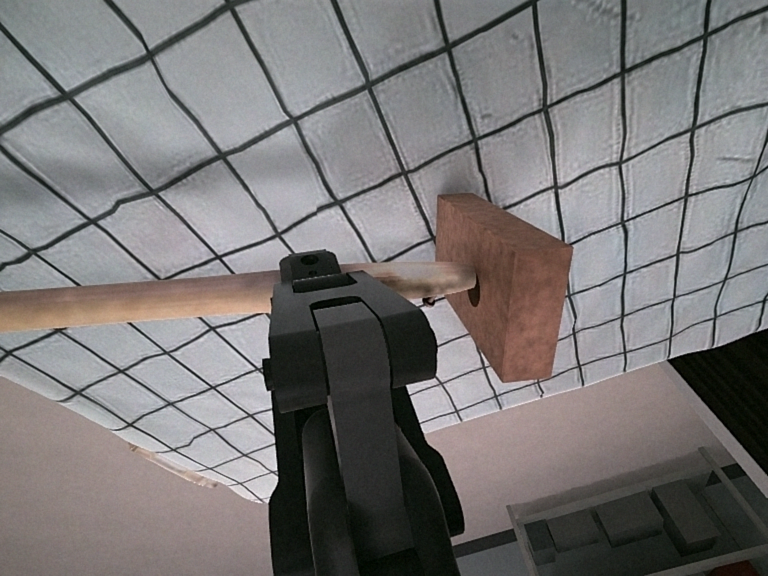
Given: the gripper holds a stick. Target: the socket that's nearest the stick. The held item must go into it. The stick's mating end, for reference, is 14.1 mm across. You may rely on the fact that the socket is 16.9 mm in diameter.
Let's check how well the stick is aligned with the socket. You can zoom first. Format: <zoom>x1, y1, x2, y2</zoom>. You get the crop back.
<zoom>350, 190, 520, 360</zoom>
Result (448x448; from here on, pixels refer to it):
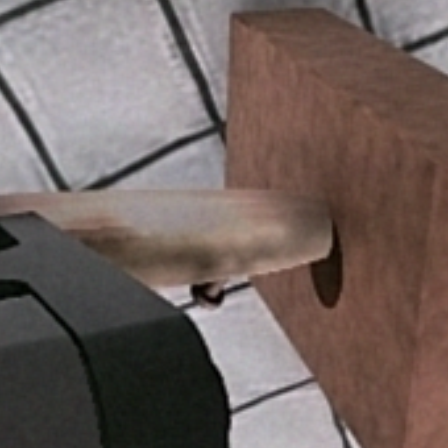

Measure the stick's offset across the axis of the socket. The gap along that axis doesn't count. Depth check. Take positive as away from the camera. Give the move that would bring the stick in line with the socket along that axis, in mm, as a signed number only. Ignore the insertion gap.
+5

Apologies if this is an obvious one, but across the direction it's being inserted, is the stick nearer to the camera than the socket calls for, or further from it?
nearer

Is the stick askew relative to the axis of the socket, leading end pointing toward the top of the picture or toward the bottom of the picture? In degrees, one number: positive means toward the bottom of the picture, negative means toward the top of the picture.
0

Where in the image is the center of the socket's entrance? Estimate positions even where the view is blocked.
(325, 259)

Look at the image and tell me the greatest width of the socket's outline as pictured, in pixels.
100

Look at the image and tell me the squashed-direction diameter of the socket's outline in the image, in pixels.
34

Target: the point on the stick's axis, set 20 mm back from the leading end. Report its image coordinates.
(202, 235)

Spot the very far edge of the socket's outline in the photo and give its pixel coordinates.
(308, 260)

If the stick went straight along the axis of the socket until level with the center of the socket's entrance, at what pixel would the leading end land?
(332, 225)

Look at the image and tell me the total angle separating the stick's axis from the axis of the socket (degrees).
0
